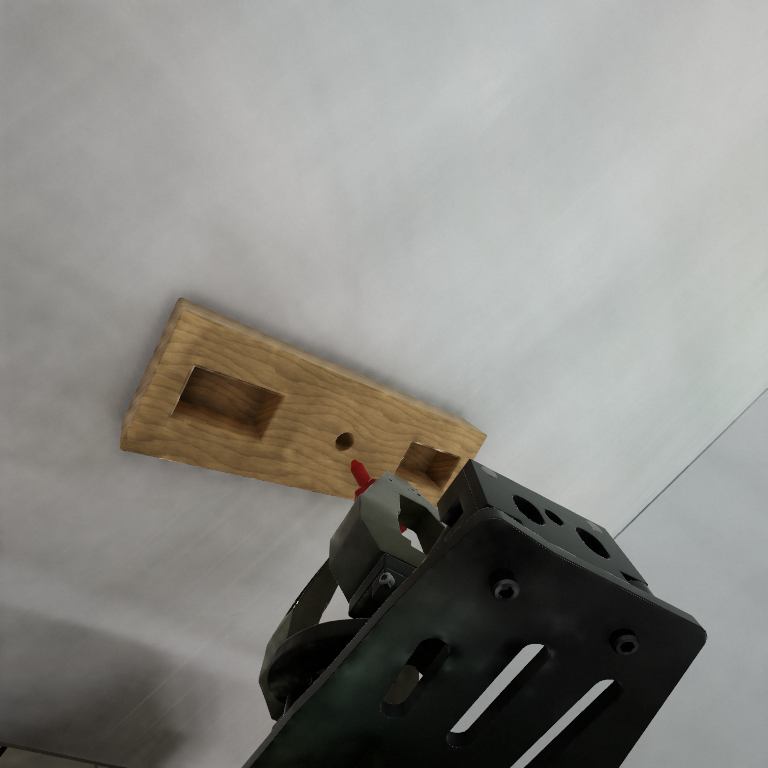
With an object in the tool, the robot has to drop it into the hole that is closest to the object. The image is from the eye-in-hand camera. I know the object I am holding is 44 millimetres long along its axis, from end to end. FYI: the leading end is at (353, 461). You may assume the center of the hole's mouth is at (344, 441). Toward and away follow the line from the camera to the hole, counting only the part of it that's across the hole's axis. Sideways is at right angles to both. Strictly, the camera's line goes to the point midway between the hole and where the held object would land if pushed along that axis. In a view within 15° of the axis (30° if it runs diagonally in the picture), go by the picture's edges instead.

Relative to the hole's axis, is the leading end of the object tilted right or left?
right
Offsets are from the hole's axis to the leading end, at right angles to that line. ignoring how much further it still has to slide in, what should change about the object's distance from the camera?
make it closer
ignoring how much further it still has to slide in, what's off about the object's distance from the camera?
it's too far
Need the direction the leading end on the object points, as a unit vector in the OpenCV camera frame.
[-0.42, -0.50, 0.76]
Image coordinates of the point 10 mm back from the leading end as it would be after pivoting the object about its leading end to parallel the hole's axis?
(361, 472)
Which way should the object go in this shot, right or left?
It should go right.
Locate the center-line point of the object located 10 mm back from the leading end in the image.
(361, 475)
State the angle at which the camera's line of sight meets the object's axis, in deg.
47
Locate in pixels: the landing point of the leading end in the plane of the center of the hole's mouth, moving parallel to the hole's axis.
(343, 449)
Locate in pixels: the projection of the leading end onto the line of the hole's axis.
(354, 454)
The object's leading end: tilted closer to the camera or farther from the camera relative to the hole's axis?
closer
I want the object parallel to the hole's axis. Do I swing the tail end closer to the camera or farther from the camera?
closer
